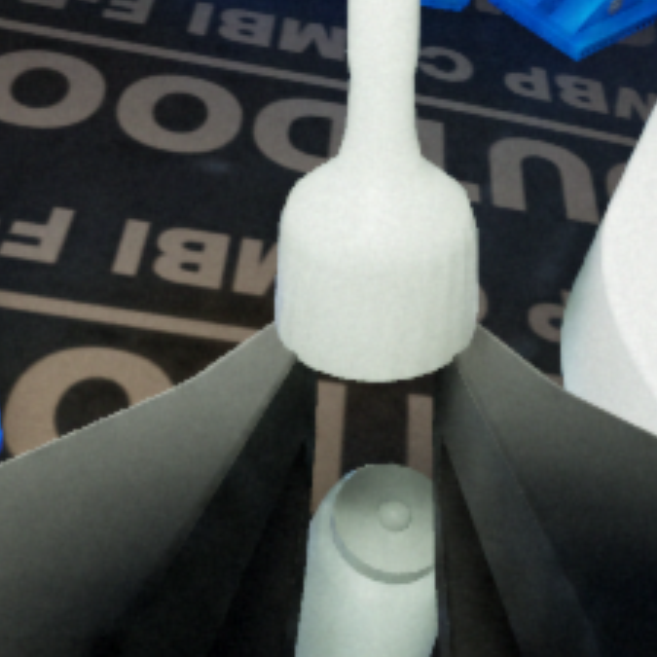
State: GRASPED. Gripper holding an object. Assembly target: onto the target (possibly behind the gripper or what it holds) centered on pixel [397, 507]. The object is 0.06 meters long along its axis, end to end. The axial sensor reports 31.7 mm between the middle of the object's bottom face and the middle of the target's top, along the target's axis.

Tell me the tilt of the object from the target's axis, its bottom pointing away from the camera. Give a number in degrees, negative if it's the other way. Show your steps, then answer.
If it were straight, the object would be seen about 44° from end-on
It's seen about 55° from end-on
Its top leans 55 - 44 = 11° away from the camera, so its bottom points towards the camera
Answer: -11

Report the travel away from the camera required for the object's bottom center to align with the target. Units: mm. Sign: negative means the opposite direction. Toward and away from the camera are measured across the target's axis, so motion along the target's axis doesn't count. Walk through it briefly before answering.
Bottom at (376, 319), target at (397, 507)
Gap along the axis ≈ 31.7 mm
Pushed straight on, it lands at (315, 519)
Its miss has a component of 39.1 px towards the camera
Scale that way ≈ 8.09 px/mm
Offset = 39.1 / 8.09 = 4.8 mm
Answer: 4.8

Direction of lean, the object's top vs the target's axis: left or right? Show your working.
Bottom at (376, 319)
30 mm back along its center line: (384, 4)
If it were straight, that would be at (457, 51)
The difference has a component of 90.1 px left
At about 12.9 px/mm, that's 90.1 / 12.9 = 7.0 mm
Its top leans asin(7.0 / 30) = 13° that way, so its bottom points right
Answer: left

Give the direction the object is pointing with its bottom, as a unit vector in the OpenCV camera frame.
[-0.04, 0.91, 0.41]

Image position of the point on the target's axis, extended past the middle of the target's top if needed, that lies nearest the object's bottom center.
(470, 312)

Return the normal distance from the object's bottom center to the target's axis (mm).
9.3

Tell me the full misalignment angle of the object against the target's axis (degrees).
17
